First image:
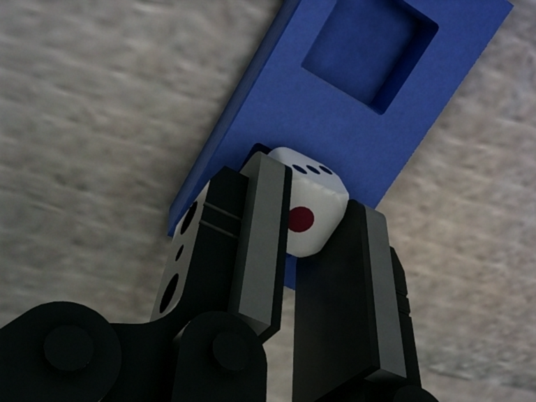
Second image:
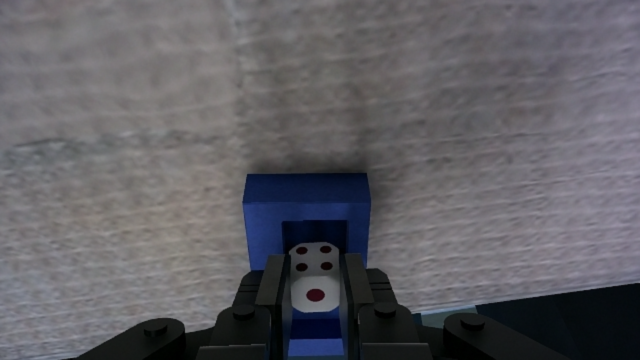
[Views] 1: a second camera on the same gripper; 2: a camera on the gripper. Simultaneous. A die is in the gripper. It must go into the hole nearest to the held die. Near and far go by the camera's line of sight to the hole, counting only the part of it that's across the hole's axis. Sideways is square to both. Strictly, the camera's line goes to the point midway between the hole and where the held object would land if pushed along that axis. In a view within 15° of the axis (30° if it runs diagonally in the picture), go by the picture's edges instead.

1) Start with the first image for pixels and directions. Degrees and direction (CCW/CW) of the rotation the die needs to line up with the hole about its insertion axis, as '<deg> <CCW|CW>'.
2 CW

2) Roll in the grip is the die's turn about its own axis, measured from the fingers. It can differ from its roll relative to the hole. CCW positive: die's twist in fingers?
+2°

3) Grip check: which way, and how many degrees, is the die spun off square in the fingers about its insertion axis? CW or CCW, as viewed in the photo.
CCW 2°

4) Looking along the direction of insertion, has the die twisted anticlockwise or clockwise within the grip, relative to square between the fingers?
anticlockwise

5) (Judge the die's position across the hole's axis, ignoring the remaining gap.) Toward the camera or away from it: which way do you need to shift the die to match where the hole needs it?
Away

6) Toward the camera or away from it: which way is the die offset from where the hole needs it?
Toward

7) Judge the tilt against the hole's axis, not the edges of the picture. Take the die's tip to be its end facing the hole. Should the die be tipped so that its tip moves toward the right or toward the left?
Its tip should move toward the left.

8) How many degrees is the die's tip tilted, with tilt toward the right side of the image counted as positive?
3°

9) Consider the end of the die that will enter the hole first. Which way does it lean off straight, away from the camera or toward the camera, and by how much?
Toward the camera, 2°

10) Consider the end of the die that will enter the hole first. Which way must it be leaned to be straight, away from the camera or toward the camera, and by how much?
Away from the camera, 2°

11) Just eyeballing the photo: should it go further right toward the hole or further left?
It should go further left.

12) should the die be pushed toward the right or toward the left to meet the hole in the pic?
toward the left
